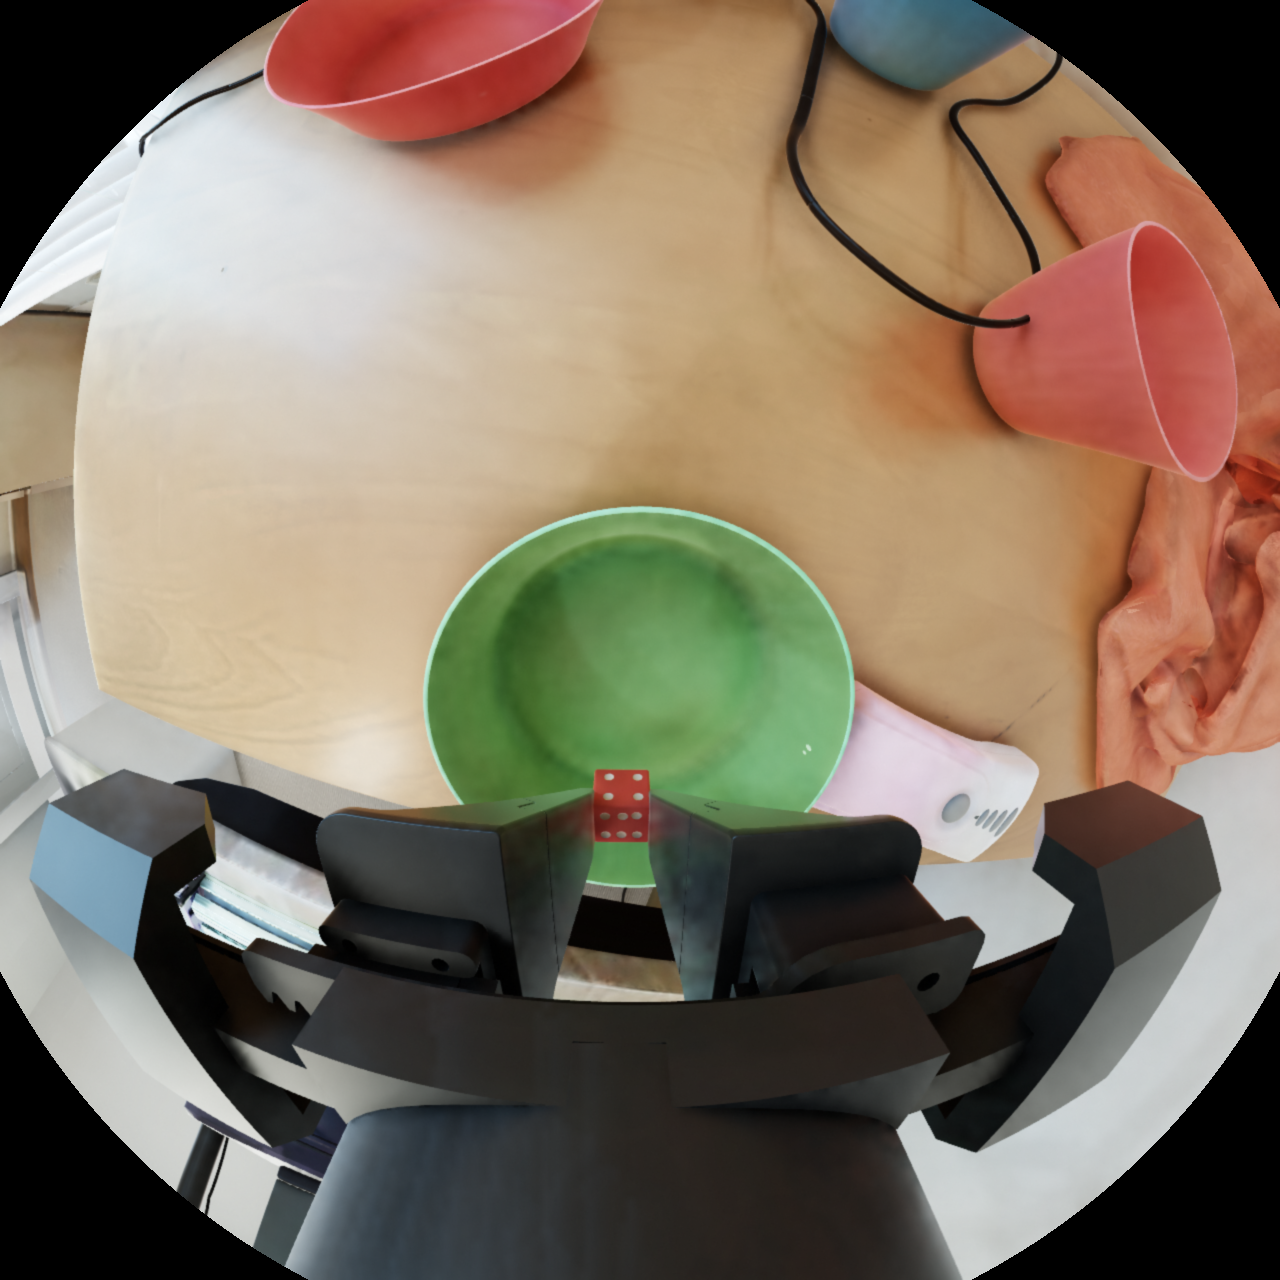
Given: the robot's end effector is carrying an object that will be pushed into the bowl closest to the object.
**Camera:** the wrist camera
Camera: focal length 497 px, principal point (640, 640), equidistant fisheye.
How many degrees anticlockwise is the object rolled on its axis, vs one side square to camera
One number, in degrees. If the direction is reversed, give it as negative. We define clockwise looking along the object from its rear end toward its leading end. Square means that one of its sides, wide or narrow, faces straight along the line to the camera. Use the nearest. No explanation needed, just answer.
1
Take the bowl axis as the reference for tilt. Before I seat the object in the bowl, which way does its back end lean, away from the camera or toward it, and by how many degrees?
Away from the camera, by 6 degrees.
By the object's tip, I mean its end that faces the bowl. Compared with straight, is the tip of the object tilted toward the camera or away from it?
The tip is tilted 6° toward the camera.
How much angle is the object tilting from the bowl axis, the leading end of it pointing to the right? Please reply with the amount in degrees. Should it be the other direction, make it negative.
1
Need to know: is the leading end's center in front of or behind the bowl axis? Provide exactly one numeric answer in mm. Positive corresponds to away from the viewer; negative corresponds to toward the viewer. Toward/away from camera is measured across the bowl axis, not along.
15
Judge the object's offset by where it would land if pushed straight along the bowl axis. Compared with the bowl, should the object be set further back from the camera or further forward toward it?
Further forward
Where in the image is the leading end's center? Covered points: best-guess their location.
(621, 787)
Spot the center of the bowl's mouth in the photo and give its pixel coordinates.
(641, 737)
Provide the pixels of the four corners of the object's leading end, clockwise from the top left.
(594, 767), (649, 768), (647, 805), (595, 804)
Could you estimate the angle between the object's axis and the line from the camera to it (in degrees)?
43°
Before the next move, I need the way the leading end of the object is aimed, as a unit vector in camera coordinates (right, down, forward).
[-0.02, -0.44, 0.90]
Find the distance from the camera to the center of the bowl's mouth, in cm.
13.3 cm
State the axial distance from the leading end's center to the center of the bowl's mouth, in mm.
2 mm
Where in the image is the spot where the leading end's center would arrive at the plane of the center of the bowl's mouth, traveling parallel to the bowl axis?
(621, 783)
